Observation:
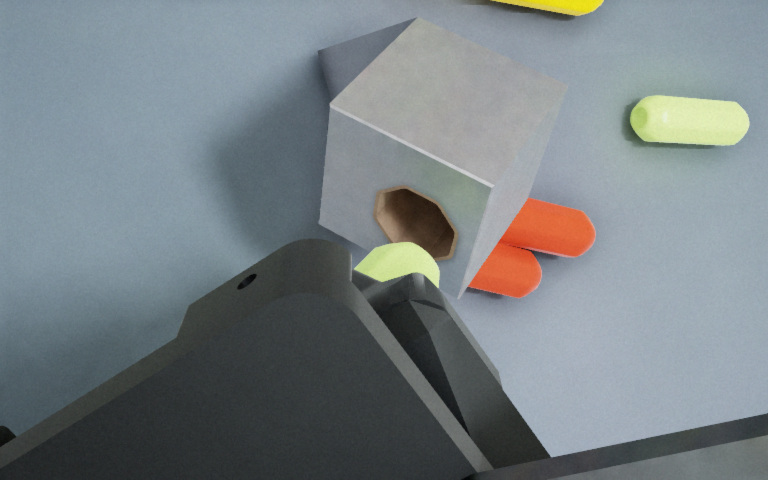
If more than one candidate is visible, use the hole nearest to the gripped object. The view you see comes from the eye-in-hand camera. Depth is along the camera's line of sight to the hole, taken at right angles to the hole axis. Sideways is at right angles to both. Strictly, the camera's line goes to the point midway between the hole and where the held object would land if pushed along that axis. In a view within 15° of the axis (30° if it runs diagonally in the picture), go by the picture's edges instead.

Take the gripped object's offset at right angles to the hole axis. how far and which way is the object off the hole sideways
6 mm right
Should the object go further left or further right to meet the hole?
left
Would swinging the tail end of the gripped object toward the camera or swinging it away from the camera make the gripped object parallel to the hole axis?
toward
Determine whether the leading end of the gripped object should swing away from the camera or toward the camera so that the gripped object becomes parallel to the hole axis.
away
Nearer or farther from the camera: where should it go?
farther
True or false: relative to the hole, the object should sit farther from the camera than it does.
True
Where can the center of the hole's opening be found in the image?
(414, 225)
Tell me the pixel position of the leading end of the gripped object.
(421, 259)
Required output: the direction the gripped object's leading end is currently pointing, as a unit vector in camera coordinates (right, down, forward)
[0.65, -0.65, 0.40]
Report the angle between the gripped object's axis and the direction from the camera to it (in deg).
65°
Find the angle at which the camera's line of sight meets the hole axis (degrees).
51°
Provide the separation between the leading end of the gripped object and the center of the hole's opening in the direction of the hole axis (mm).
13 mm
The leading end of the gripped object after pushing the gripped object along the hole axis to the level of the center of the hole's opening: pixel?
(447, 224)
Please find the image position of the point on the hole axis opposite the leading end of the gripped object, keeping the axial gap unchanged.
(387, 258)
